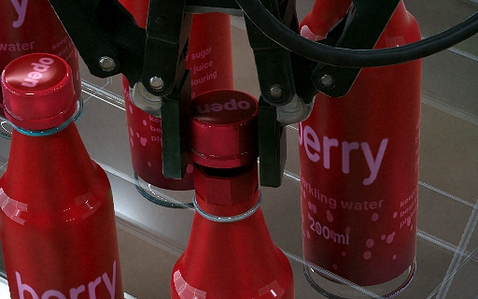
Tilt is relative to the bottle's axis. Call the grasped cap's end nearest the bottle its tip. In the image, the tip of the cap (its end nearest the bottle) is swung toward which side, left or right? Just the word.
left
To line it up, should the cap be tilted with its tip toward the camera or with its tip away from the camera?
Tilt it 7° with its tip away from the camera.
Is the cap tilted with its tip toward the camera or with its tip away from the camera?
It's tilted 7° with its tip toward the camera.
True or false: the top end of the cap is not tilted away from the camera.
False
